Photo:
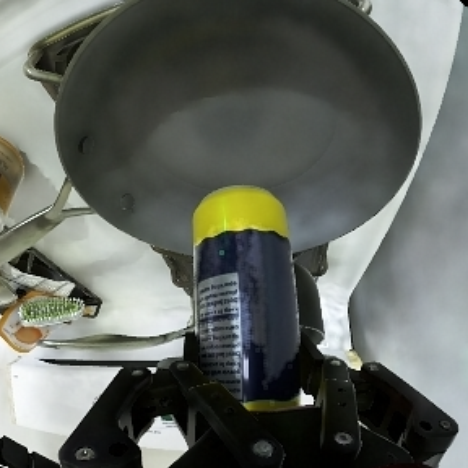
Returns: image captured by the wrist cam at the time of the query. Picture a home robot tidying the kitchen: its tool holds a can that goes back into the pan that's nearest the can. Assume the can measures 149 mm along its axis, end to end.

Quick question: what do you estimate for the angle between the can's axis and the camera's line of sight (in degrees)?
59

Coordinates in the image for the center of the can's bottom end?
(238, 206)

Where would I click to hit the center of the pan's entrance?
(247, 167)

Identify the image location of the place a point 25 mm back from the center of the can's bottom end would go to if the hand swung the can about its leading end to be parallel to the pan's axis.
(241, 239)

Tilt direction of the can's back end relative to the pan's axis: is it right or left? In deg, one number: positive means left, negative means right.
0

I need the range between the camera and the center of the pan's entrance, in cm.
16.7 cm

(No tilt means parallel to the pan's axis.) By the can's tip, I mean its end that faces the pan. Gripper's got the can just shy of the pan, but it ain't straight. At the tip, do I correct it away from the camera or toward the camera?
Away

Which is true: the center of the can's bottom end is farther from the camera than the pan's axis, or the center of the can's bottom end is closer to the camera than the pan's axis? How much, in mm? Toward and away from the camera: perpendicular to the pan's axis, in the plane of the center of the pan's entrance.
28 mm farther

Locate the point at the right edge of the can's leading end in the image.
(277, 202)

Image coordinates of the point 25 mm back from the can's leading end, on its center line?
(241, 242)

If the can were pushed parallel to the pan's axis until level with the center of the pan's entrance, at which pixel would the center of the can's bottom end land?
(237, 201)
